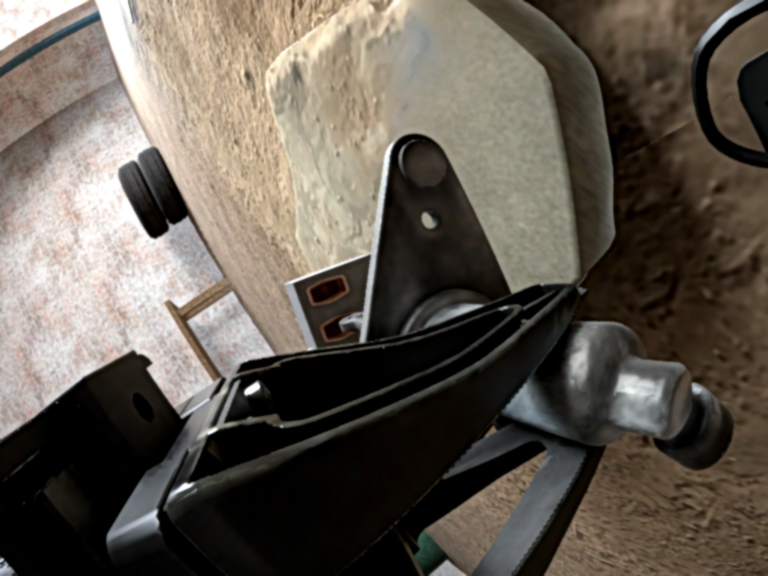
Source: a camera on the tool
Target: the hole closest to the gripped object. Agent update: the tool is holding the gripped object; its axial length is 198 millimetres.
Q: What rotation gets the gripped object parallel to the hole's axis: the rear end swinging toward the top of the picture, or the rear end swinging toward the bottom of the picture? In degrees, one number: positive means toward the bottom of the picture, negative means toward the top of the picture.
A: -0.7
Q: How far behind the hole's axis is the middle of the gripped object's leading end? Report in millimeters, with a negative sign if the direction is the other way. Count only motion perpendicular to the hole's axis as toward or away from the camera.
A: -2.9
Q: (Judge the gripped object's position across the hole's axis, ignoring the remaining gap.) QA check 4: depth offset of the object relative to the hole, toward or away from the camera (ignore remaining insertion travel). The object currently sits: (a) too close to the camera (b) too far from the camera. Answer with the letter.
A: a
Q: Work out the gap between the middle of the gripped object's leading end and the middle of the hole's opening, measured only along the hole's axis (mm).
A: 22.1 mm
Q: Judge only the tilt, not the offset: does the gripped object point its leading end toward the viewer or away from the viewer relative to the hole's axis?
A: away
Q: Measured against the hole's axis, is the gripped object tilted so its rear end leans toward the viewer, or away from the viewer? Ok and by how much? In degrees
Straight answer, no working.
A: toward, 3.2°
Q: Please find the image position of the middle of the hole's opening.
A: [341, 327]
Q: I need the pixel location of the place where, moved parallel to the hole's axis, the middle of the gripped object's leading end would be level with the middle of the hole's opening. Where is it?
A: [338, 318]
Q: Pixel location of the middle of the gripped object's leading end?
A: [350, 320]
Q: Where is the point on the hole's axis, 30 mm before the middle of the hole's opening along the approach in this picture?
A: [358, 330]
